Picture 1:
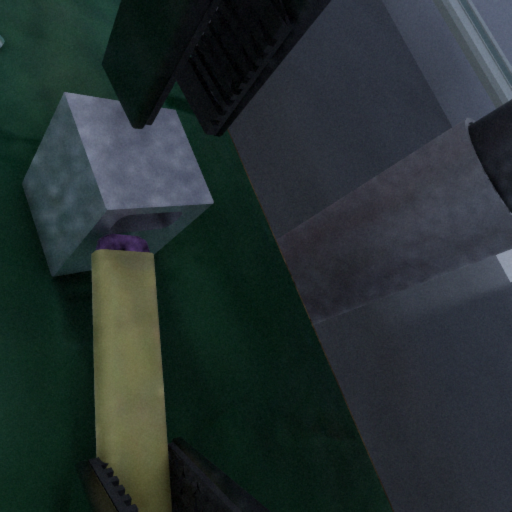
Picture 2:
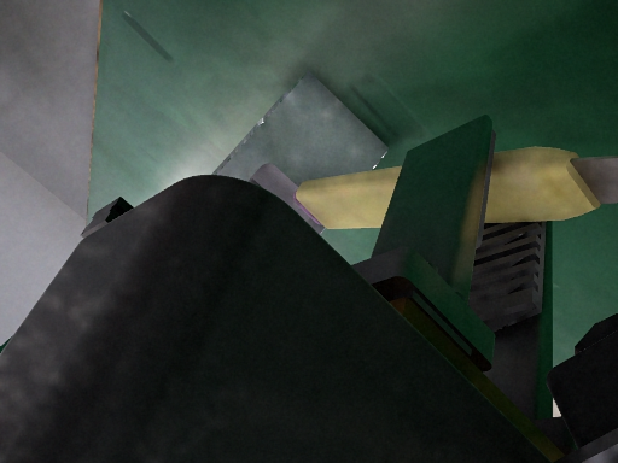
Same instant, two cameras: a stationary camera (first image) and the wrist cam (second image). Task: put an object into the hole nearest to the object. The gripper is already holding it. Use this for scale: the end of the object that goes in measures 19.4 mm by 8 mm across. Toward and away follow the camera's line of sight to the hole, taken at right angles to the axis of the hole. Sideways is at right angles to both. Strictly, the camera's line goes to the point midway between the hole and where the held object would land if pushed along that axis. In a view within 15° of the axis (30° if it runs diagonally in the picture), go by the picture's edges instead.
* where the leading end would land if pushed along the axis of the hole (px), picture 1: [119, 228]
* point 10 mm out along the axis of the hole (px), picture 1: [157, 248]
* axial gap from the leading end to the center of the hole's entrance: 3 mm
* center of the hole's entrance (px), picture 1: [147, 222]
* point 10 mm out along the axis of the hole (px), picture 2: [289, 192]

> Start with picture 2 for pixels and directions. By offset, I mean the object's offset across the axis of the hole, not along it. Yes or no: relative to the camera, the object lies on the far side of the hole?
Yes

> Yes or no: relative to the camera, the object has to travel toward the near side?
Yes

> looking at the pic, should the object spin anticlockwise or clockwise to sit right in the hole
clockwise
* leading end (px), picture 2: [308, 206]

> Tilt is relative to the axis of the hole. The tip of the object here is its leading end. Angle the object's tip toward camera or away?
away

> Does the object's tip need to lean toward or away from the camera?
It needs to lean away from the camera.
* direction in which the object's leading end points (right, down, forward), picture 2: [-0.55, 0.02, 0.83]
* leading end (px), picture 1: [122, 237]
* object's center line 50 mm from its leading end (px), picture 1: [130, 396]
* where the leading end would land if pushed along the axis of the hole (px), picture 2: [305, 207]
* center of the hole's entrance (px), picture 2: [281, 196]

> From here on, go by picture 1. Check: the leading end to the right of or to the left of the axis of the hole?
left

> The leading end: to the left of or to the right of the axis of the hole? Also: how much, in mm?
left, 9 mm
